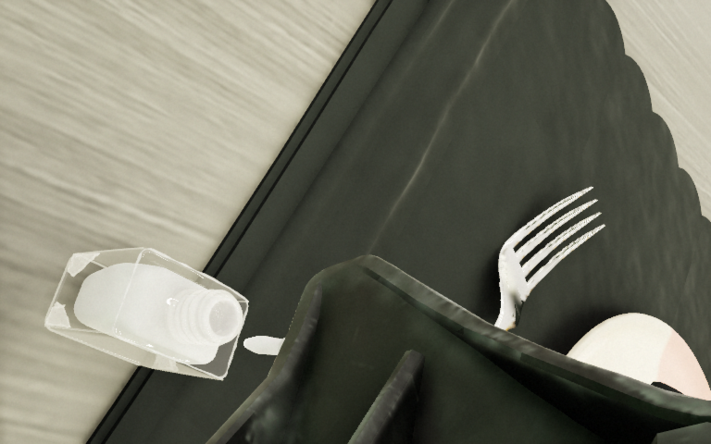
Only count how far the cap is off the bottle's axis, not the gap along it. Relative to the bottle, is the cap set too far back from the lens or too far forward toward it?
Too far back from the lens, 4.3 mm.
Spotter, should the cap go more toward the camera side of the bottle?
Yes
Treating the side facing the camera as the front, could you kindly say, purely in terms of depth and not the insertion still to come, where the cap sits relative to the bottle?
Behind it
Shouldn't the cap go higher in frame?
Yes
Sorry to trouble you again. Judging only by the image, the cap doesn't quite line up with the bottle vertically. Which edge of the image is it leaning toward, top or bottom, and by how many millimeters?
Bottom, 4.8 mm
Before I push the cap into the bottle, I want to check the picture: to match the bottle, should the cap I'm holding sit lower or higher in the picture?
higher
